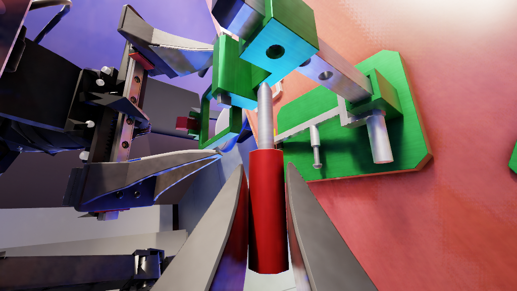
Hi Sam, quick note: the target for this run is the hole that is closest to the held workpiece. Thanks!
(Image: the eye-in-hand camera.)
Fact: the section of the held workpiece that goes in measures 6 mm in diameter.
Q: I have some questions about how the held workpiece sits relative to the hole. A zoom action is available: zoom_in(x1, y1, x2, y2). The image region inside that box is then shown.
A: zoom_in(210, 0, 390, 180)
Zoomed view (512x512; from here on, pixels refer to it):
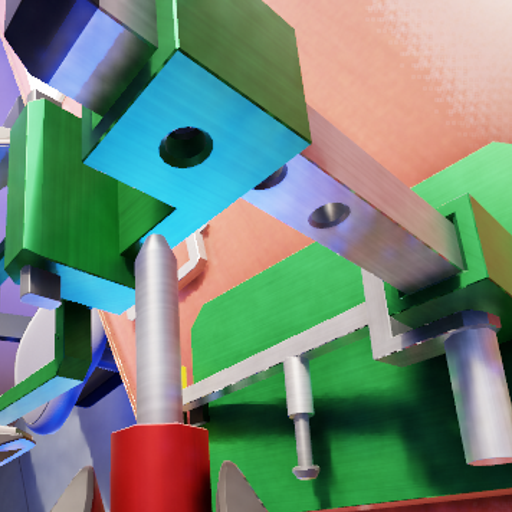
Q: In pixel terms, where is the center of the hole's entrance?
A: (185, 147)
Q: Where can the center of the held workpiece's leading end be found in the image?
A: (155, 238)
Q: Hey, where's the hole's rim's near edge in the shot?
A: (185, 130)
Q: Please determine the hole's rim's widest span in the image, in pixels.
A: 45 px
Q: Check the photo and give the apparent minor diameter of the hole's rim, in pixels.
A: 33 px
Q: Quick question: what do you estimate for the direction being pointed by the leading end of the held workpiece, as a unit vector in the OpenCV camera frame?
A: [-0.01, -0.96, 0.29]
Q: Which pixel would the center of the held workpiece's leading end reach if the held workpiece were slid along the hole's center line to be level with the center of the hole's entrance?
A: (150, 135)
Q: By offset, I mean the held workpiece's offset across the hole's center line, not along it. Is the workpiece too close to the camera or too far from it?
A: Too close
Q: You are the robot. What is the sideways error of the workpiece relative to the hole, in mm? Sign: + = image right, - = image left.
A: -5.3 mm
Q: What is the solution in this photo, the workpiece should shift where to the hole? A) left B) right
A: B
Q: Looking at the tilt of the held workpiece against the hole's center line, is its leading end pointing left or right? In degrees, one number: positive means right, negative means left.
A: 1
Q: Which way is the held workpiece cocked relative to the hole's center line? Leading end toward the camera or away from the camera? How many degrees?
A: away, 1°
